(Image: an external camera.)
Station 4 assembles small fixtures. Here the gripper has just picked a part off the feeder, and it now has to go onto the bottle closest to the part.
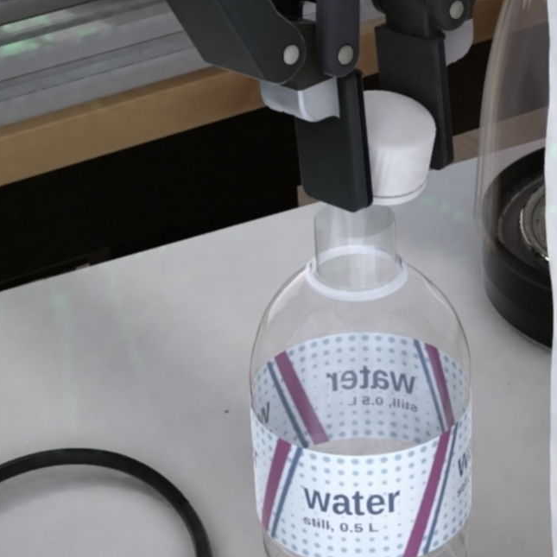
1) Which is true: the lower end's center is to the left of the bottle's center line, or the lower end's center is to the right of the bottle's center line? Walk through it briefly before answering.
Lower end at (375, 173), bottle at (354, 217)
Gap along the axis ≈ 15.1 mm
Pushed straight on, it lands at (376, 222)
Its miss has a component of 22.4 px to the right
Scale that way ≈ 3.68 px/mm
Offset = 22.4 / 3.68 = 6.1 mm
Answer: Right
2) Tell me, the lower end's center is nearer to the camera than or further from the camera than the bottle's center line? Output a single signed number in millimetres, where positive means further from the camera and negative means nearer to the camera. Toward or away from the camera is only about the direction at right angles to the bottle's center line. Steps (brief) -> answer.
Lower end at (375, 173), bottle at (354, 217)
Gap along the axis ≈ 15.1 mm
Pushed straight on, it lands at (376, 222)
Its miss has a component of 5.2 px nearer to the camera
Scale that way ≈ 1.79 px/mm
Offset = 5.2 / 1.79 = 2.9 mm
Answer: -2.9
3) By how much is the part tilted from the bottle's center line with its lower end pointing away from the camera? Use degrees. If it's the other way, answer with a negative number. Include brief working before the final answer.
Lower end at (375, 173)
10 mm back along its center line: (381, 143)
If it were straight, that would be at (374, 139)
The difference has a component of 2.8 px nearer to the camera
At about 1.71 px/mm, that's 2.8 / 1.71 = 1.6 mm
Its top leans asin(1.6 / 10) = 9° that way, so its lower end points further from the camera
Answer: +9
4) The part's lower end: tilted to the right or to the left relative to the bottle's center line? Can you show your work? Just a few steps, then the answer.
Lower end at (375, 173)
10 mm back along its center line: (381, 143)
If it were straight, that would be at (374, 139)
The difference has a component of 6.5 px to the right
At about 3.78 px/mm, that's 6.5 / 3.78 = 1.7 mm
Its top leans asin(1.7 / 10) = 10° that way, so its lower end points to the left
Answer: Left
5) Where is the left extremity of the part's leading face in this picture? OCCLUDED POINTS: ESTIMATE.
(324, 167)
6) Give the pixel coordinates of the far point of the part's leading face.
(375, 142)
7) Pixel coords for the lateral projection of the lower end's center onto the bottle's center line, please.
(352, 168)
